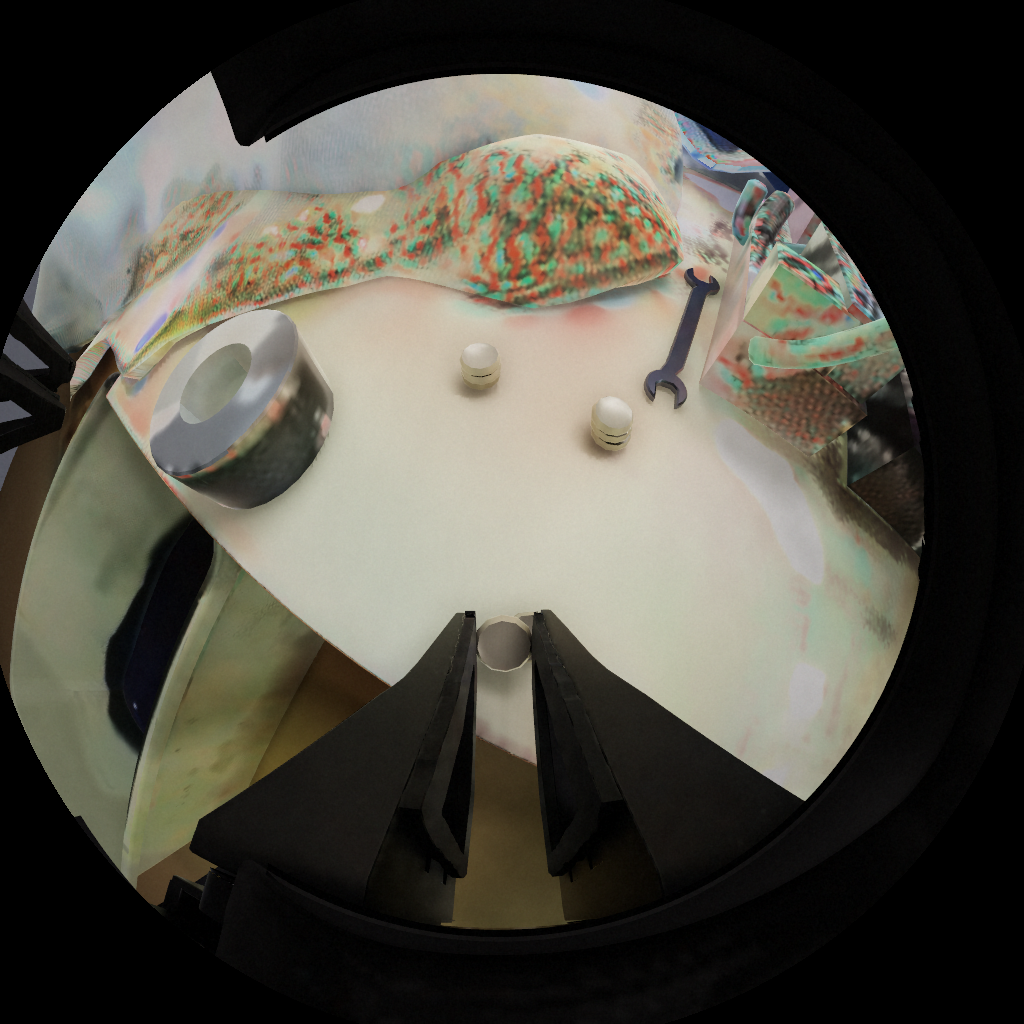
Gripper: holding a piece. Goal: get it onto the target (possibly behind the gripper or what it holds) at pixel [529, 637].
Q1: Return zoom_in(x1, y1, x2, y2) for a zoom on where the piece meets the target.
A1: zoom_in(440, 560, 590, 710)
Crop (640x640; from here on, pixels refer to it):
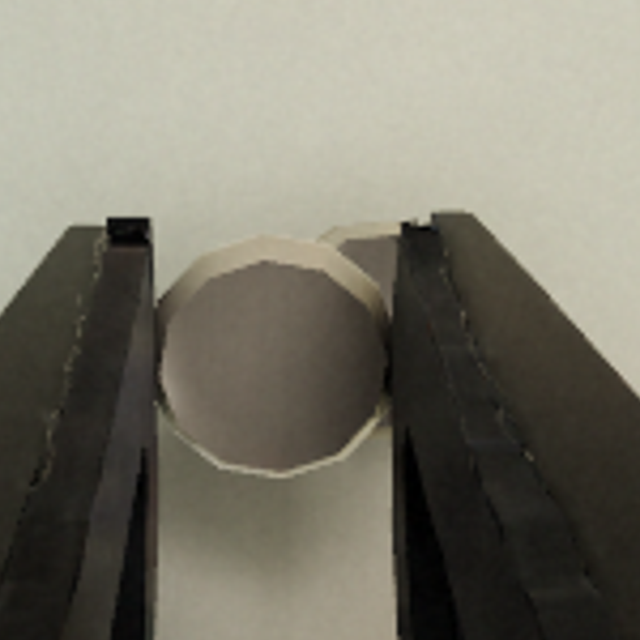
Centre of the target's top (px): (382, 332)
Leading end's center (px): (272, 347)
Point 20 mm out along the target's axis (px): (407, 340)

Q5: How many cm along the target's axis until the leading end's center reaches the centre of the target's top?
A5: Hard to tell when looking along the axis: about 0.70 to 2.00 cm. A side view would help.
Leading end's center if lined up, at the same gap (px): (393, 335)
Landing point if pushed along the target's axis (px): (272, 343)

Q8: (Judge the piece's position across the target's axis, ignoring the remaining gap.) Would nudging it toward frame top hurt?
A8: No

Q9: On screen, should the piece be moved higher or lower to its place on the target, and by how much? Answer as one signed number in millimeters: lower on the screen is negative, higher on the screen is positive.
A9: +0.8 mm

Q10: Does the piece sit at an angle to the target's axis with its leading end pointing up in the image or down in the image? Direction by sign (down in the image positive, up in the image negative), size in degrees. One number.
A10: -15

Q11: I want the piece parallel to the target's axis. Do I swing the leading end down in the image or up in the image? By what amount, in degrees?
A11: 15° down

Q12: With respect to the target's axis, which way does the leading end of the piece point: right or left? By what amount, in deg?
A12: 1° left

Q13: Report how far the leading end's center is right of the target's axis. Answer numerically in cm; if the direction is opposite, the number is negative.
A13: -0.79

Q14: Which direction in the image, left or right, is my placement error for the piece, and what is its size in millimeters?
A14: Left, 7.9 mm
